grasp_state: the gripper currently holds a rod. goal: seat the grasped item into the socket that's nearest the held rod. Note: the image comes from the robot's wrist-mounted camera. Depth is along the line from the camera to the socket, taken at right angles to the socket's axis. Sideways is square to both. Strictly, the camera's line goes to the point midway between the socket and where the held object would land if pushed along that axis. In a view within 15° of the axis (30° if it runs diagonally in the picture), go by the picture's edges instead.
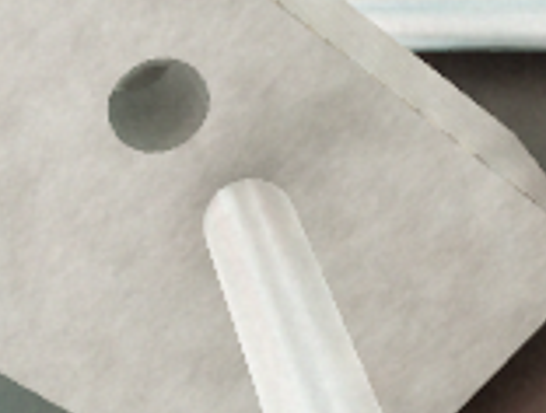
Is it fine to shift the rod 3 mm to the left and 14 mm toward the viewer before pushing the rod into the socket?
Not yet. Swing the rod's back end 3° to the right and 10° away from the viewer, pivoting on its leading end. Then make that move, and slide it straight in.
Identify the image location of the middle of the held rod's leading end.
(249,221)
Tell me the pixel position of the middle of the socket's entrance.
(158,105)
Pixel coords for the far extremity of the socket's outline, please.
(180,146)
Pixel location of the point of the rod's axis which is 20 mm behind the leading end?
(274,288)
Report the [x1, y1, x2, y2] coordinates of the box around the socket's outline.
[107, 57, 209, 152]
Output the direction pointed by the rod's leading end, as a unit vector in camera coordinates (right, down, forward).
[-0.15, -0.51, 0.85]
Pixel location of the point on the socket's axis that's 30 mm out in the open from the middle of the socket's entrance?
(220,227)
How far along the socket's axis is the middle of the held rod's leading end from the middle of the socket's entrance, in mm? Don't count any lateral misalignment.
11 mm
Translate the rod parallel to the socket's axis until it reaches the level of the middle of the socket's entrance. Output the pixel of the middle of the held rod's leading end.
(225,177)
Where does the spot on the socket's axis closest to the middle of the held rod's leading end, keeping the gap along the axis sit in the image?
(181,149)
